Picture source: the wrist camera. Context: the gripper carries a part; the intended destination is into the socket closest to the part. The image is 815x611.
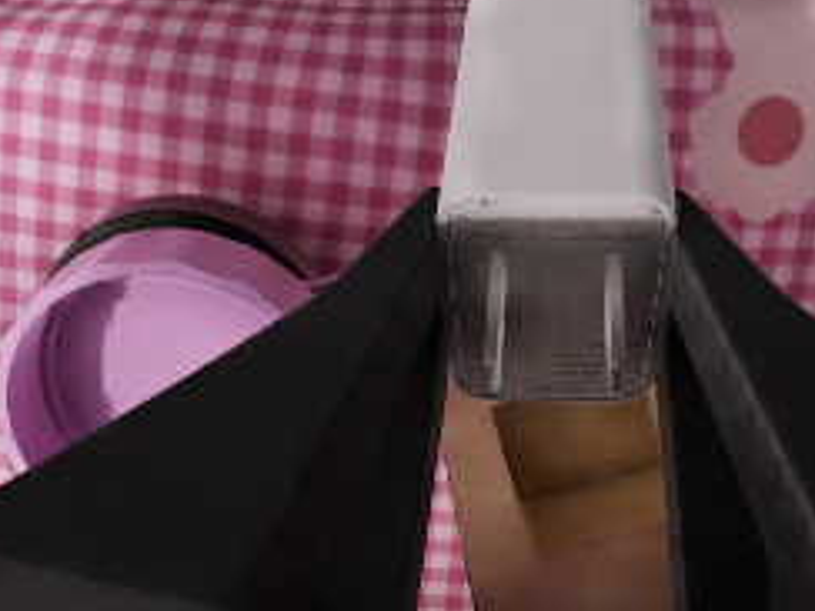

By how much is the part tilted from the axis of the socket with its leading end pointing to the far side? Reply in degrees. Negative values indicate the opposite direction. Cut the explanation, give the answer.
29
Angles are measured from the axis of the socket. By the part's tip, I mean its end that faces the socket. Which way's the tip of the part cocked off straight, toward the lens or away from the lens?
Away
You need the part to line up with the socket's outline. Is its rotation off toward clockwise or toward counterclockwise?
It's off toward clockwise.
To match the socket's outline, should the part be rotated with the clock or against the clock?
against
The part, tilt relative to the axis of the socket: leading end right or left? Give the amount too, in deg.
8 degrees left
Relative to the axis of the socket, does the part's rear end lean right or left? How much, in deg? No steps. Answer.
8 degrees right
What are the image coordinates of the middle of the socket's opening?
(597, 448)
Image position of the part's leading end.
(554, 281)
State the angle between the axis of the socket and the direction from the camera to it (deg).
57
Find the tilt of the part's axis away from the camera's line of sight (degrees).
40
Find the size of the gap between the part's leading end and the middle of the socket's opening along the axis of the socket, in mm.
30.5
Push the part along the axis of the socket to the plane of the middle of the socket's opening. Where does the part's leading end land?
(587, 448)
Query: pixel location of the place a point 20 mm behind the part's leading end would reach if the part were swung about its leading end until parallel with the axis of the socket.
(529, 156)
